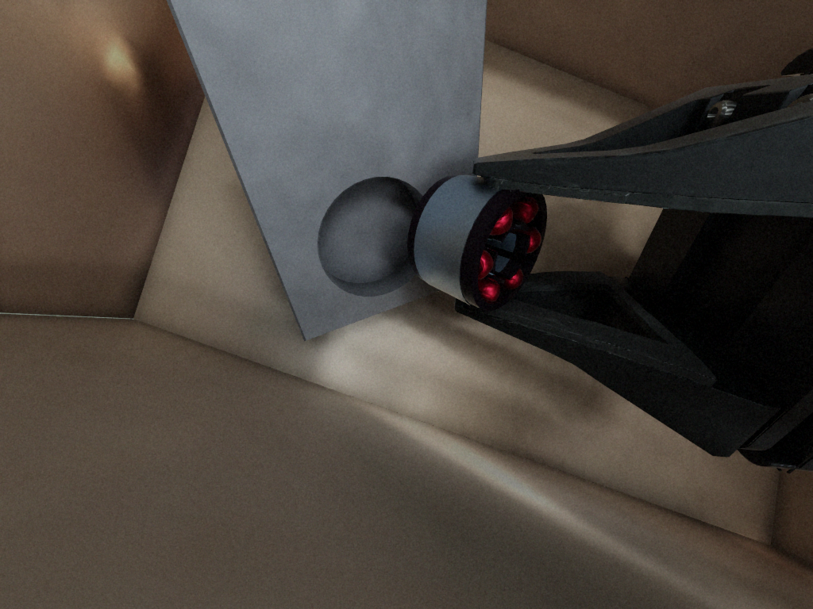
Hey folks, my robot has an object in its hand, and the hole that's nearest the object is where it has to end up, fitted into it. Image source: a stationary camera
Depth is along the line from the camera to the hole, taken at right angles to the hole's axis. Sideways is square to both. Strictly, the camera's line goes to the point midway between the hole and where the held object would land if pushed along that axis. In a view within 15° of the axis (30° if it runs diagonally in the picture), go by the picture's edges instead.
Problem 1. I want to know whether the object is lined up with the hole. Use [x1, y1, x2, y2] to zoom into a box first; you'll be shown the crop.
[160, 0, 570, 410]
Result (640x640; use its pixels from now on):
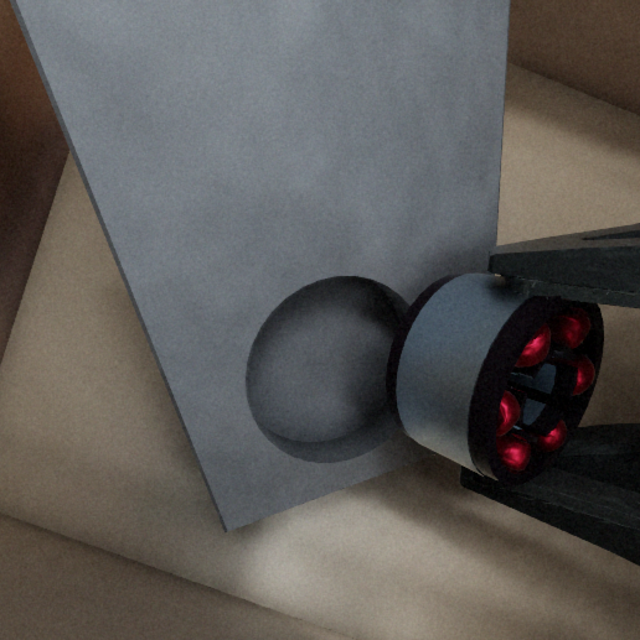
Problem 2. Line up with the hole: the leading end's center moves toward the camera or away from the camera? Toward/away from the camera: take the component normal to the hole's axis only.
toward
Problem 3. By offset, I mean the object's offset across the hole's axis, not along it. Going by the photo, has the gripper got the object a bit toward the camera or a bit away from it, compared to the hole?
A bit away from the camera, 14.4 mm.
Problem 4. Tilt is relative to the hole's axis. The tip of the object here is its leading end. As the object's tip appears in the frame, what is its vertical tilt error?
Tip tilted down
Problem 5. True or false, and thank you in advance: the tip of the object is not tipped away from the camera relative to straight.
True
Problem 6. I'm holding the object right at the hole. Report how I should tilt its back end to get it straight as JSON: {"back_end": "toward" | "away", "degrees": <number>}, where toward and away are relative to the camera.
{"back_end": "toward", "degrees": 10}
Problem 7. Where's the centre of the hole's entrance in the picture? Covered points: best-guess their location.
(343, 379)
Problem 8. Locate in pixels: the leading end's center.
(448, 362)
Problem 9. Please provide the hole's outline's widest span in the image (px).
196 px
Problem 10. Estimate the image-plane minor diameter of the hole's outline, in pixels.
171 px
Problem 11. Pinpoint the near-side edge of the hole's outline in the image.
(261, 326)
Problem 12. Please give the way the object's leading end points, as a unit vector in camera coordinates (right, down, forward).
[-0.66, -0.40, 0.64]
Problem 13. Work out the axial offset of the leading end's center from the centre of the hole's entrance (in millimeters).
7.2 mm
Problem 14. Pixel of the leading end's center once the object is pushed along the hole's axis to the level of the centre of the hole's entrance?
(430, 352)
